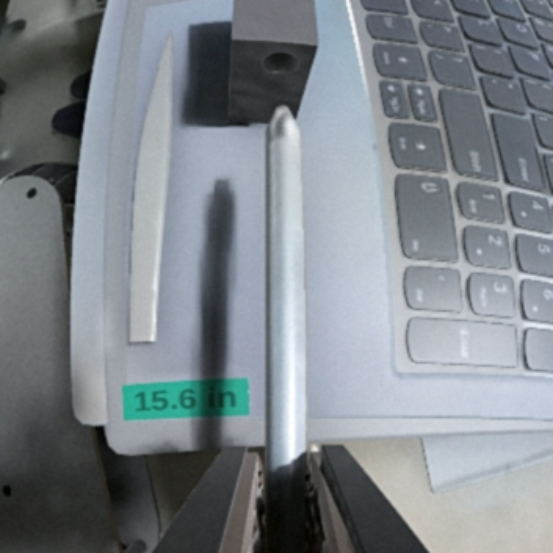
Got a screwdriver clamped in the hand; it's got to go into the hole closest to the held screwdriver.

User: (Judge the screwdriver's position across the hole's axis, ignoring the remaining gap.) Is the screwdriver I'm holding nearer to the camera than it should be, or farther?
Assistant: It's nearer than it should be.

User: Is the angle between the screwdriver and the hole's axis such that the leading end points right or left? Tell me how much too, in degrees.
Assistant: Left, 0.2°

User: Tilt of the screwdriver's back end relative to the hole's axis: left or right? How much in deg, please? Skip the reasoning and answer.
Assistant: Right, 0.2°

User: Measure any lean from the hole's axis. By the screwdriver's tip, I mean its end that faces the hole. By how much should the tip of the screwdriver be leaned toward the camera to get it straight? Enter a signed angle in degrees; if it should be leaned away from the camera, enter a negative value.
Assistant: 5.1°

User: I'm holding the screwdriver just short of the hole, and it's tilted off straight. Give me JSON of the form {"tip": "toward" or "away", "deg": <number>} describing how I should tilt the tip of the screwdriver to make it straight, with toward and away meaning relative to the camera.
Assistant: {"tip": "toward", "deg": 5.1}

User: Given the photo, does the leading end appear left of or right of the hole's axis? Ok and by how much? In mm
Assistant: Right, 0.1 mm

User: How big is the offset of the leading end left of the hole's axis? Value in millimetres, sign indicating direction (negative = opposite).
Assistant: -0.1

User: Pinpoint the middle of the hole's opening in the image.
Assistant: (280, 63)

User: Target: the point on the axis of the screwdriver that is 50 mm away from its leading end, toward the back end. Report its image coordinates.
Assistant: (285, 300)

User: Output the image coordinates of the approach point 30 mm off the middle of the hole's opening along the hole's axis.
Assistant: (282, 150)

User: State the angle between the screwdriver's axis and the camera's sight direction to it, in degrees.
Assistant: 46.4°

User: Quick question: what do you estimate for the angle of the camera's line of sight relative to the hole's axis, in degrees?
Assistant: 45.8°

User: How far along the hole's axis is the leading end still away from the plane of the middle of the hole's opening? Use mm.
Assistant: 19.6 mm

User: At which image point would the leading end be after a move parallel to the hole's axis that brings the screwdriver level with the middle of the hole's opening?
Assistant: (280, 51)

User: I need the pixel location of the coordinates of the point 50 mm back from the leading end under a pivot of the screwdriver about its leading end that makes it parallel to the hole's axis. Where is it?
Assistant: (284, 306)
